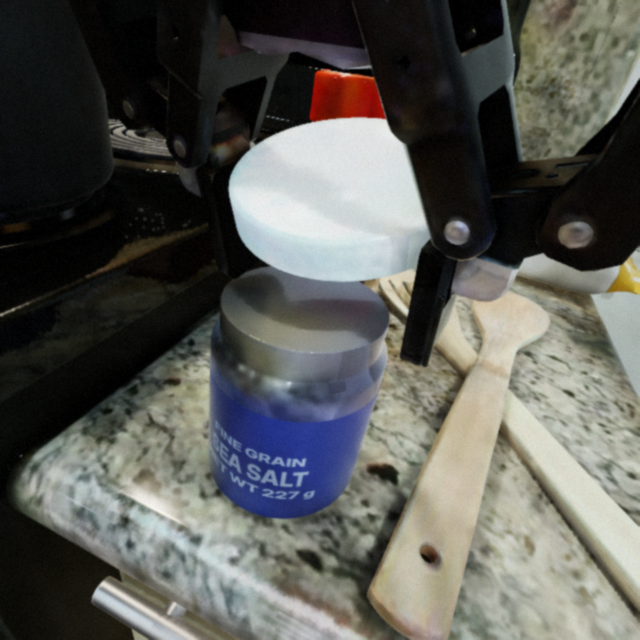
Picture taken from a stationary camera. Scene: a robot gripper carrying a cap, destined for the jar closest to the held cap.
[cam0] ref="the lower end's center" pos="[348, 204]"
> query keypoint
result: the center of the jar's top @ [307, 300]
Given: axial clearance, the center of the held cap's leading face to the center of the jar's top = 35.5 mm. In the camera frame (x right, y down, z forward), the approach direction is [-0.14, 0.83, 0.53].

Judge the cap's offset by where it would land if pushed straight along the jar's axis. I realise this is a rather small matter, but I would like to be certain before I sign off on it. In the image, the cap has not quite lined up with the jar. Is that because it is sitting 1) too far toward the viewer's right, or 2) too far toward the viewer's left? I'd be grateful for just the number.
1
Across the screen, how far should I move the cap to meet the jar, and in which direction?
8.0 mm to the left
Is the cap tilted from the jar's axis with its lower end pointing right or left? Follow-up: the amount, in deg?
right, 10 degrees
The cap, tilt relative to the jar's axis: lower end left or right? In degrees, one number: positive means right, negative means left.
10
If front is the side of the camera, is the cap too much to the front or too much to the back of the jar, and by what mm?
Too much to the front, 2.3 mm.
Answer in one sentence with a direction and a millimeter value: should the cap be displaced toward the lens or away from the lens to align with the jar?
It should be displaced 2.3 mm away from the lens.
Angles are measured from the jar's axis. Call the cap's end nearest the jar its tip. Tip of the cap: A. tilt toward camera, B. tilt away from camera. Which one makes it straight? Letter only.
A
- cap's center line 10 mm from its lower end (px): [347, 172]
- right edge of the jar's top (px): [390, 314]
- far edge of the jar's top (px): [314, 265]
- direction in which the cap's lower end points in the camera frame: [0.07, 0.65, 0.76]
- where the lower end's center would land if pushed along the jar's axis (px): [329, 307]
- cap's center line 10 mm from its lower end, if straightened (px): [354, 168]
